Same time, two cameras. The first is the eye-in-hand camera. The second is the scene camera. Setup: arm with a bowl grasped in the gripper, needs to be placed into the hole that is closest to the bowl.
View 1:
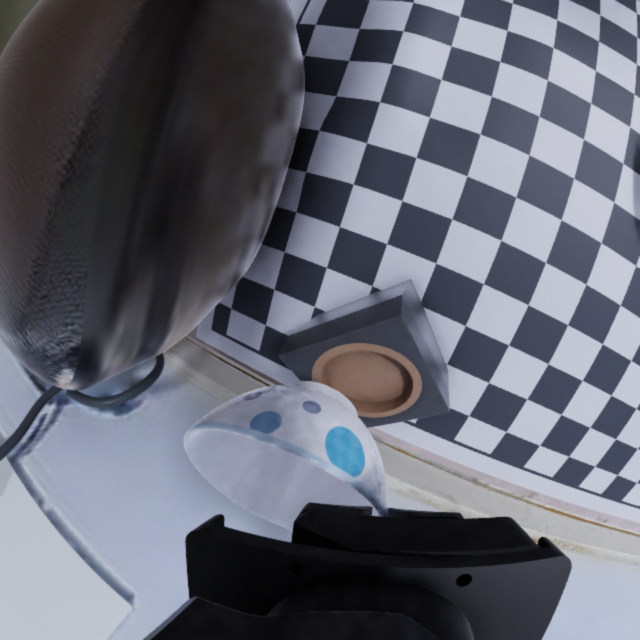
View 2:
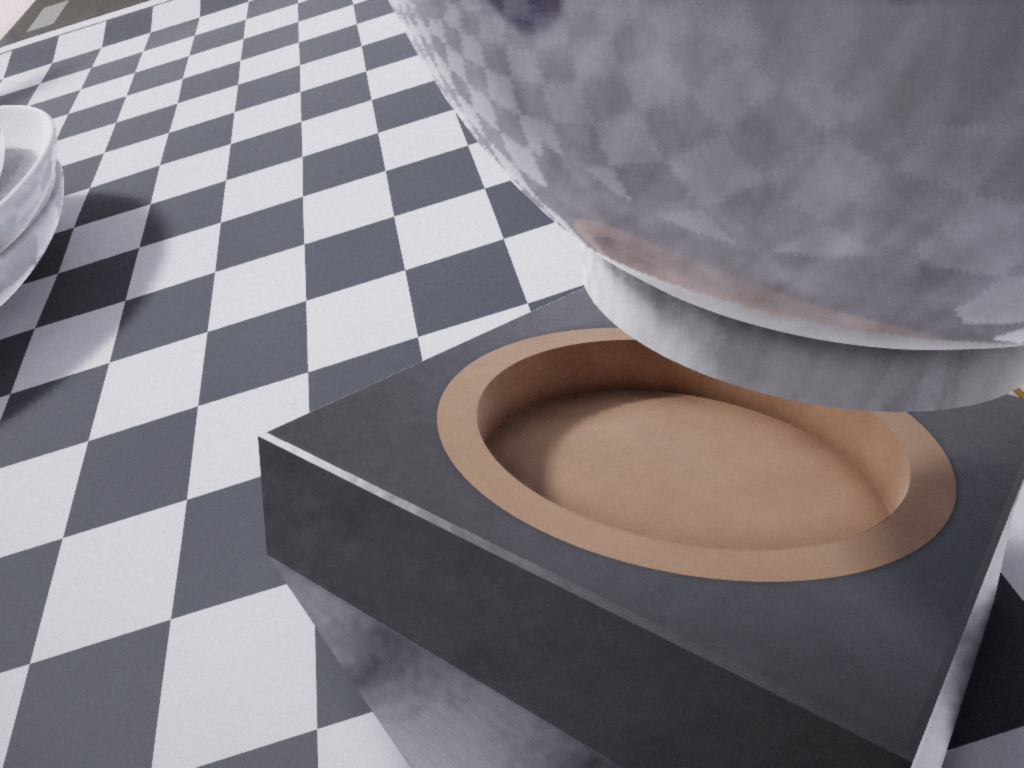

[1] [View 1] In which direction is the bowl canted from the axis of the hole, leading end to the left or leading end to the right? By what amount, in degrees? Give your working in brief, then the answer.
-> Leading end at (319,409)
50 mm back along its center line: (288,474)
If it were straight, that would be at (298,478)
The difference has a component of 10.4 px to the left
At about 1.81 px/mm, that's 10.4 / 1.81 = 5.7 mm
Its rear end leans asin(5.7 / 50) = 7° that way, so its leading end points to the right
=> 7° right
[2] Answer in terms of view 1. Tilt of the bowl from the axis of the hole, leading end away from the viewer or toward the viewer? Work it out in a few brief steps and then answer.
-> If it were straight, the bowl would be seen about 56° from end-on
It's seen about 54° from end-on
Its rear end leans 56 - 54 = 2° toward the viewer, so its leading end points away from the viewer
=> away
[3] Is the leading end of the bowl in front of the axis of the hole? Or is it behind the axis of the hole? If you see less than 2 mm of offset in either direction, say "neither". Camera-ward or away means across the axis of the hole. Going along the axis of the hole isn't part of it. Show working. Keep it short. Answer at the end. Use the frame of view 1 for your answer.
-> View 1: leading end at (319,409), hole at (365,384)
View 2: leading end at (800,289), hole at (686,422)
Let g be the gap along the axis, d the offset away from view 1's camera, and s the offset to the right in view 1
s ≈ -26.8 mm
In view 1 it looks 20.9 mm out along the axis: 0.76 g + 0.65 d + 0.05 s = 20.9
In view 2 it looks 10.4 mm across the axis (right is positive): 0.86 d - 0.51 s = 10.4
Solving: g = 32.5 mm, d = -3.8 mm
=> in front
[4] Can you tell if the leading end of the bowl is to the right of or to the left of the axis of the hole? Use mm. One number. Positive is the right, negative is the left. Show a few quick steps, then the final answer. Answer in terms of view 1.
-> Leading end at (319,409), hole at (365,384)
Gap along the axis ≈ 32.4 mm
Pushed straight in, it lands at (329,373)
Its miss has a component of 37.8 px to the left
Scale that way ≈ 1.41 px/mm
Offset = 37.8 / 1.41 = 26.8 mm
=> -26.8
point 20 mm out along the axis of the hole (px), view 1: (361,407)
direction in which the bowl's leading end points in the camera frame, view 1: [0.34, -0.55, 0.76]
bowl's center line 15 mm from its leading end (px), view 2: (833,164)
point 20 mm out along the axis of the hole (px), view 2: (705,305)
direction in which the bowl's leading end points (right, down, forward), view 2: [-0.06, 0.84, 0.54]
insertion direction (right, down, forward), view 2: [-0.06, 0.90, 0.44]
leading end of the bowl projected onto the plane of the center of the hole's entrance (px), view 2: (751,520)
